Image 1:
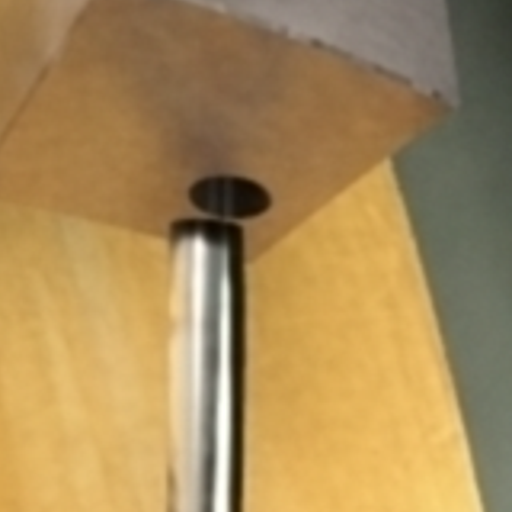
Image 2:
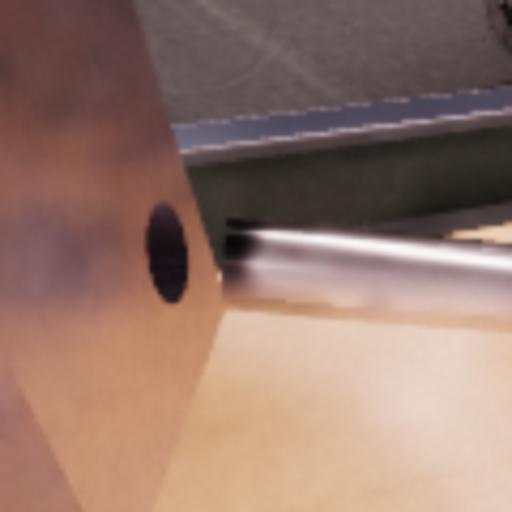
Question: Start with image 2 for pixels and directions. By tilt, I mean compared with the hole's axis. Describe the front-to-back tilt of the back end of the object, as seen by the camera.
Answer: Leaning away from the camera

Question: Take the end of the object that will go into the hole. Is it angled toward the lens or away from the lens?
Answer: Toward the lens

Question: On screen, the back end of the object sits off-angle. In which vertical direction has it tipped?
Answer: Down

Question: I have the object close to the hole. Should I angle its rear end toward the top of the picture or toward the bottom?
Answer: Top

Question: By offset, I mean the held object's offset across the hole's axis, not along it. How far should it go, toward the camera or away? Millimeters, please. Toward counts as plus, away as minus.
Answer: -3 mm

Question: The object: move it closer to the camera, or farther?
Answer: Farther

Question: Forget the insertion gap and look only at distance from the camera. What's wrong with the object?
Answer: Too close to the camera.

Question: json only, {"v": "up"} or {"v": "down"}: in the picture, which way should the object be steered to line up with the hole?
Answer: {"v": "up"}

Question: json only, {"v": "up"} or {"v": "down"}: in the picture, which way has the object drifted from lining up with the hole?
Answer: {"v": "down"}
